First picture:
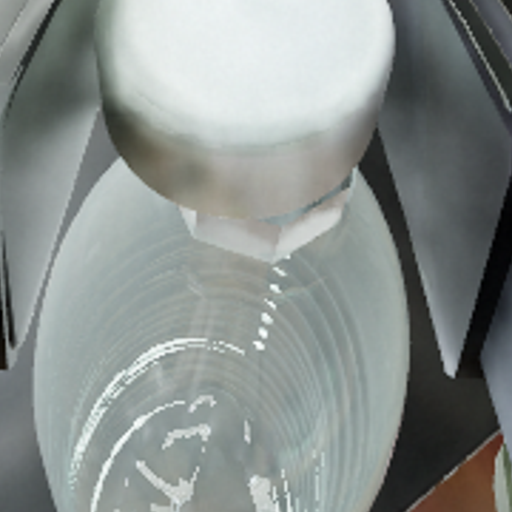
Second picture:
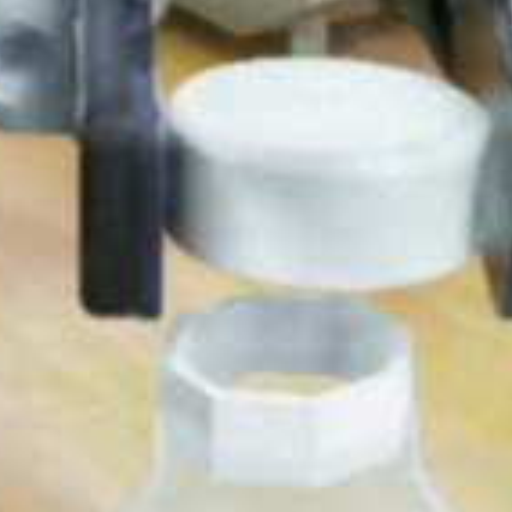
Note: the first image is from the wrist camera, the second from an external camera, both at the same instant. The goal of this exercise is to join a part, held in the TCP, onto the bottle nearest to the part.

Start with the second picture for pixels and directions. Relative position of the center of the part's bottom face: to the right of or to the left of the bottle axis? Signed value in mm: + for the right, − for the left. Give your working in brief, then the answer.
Lower end at (323, 226), bottle at (285, 343)
Gap along the axis ≈ 10.6 mm
Pushed straight on, it lands at (322, 330)
Its miss has a component of 37.1 px to the right
Scale that way ≈ 10.75 px/mm
Offset = 37.1 / 10.75 = 3.5 mm
=> +3.5

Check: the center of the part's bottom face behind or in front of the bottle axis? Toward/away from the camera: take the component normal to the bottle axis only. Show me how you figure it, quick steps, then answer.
The second picture: lower end at (323, 226), bottle at (285, 343)
The first picture: lower end at (241, 80), bottle at (263, 121)
Let g be the gap along the axis, d the offset away from the second picture's camera, and s the offset to the right in the second picture
s ≈ 3.5 mm
In the second picture it looks 10.7 mm out along the axis: 0.89 g + 0.45 d = 10.7
In the first picture it looks 3.6 mm out along the axis: 0.56 g - 0.82 d - 0.07 s = 3.6
Solving: g = 10.7 mm, d = 2.6 mm
=> behind

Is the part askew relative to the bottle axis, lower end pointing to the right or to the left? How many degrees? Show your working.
Lower end at (323, 226)
10 mm back along its center line: (330, 123)
If it were straight, that would be at (323, 123)
The difference has a component of 6.7 px to the right
At about 11.13 px/mm, that's 6.7 / 11.13 = 0.6 mm
Its upper end leans asin(0.6 / 10) = 3° that way, so its lower end points to the left
=> left, 3 degrees
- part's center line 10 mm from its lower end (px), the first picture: (245, 16)
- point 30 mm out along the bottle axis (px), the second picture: (284, 33)
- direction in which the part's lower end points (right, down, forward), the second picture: [-0.08, 0.93, 0.36]
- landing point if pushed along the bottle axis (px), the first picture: (232, 137)

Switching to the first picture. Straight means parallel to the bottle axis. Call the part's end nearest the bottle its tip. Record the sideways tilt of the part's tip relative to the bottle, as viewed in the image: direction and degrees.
Right, 3°

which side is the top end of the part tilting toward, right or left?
left
